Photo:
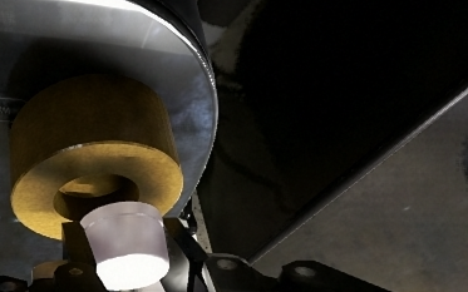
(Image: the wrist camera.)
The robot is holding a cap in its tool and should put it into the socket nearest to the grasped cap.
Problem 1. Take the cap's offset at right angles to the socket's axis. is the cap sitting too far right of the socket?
yes
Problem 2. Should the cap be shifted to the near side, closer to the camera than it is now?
Yes
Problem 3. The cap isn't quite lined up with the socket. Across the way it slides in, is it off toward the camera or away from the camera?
away
